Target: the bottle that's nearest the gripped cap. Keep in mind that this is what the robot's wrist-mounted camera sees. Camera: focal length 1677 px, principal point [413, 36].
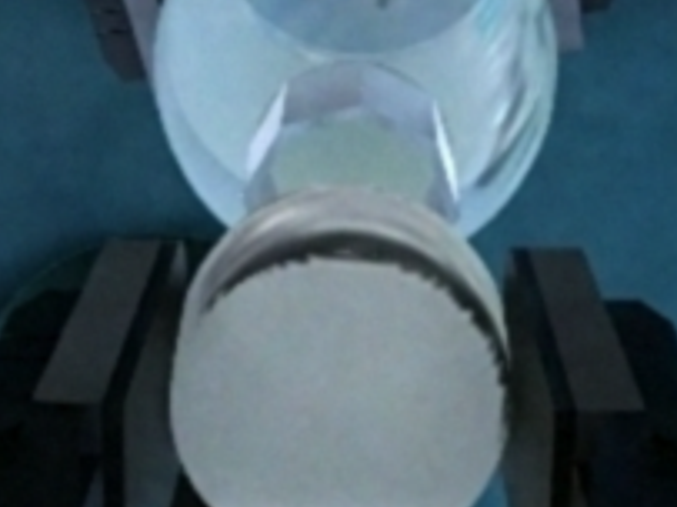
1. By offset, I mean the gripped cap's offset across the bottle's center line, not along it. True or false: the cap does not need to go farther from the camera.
False
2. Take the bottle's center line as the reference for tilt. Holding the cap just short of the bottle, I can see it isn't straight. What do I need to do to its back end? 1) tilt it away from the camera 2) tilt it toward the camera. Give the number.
1
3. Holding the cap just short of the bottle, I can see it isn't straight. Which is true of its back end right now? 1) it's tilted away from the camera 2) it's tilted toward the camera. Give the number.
2
